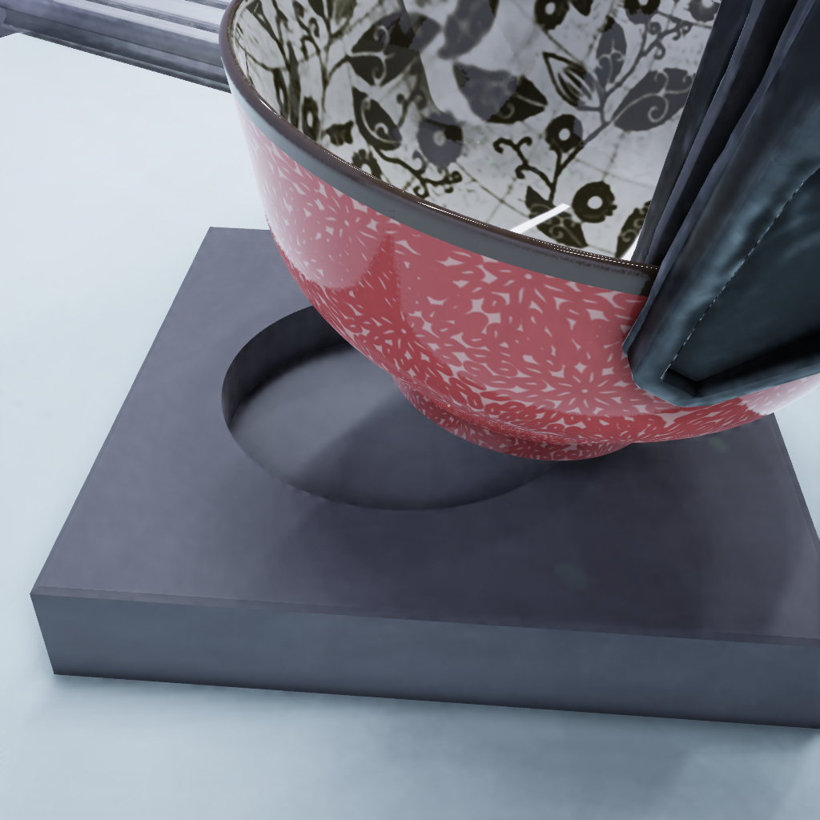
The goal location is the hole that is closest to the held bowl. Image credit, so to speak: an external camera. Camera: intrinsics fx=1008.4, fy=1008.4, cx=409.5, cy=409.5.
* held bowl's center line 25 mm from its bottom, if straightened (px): (534, 251)
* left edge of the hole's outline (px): (225, 374)

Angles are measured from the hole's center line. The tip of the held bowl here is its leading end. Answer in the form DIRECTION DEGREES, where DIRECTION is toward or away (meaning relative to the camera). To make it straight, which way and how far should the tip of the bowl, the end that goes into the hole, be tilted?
toward 2

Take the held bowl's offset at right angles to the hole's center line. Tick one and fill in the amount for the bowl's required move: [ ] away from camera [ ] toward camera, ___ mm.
Away from camera, 6.4 mm
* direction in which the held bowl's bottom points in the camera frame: [-0.15, 0.76, 0.63]
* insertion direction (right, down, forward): [-0.02, 0.79, 0.61]
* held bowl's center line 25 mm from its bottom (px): (553, 255)
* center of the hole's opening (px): (404, 385)
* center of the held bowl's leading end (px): (521, 368)
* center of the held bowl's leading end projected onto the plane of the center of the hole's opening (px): (516, 411)

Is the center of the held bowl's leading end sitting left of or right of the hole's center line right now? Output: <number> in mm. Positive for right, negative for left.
+22.7

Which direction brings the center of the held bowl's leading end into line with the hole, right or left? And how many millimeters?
22.7 mm left
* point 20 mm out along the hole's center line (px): (406, 301)
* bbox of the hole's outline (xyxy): [221, 292, 586, 509]
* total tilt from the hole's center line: 8 degrees
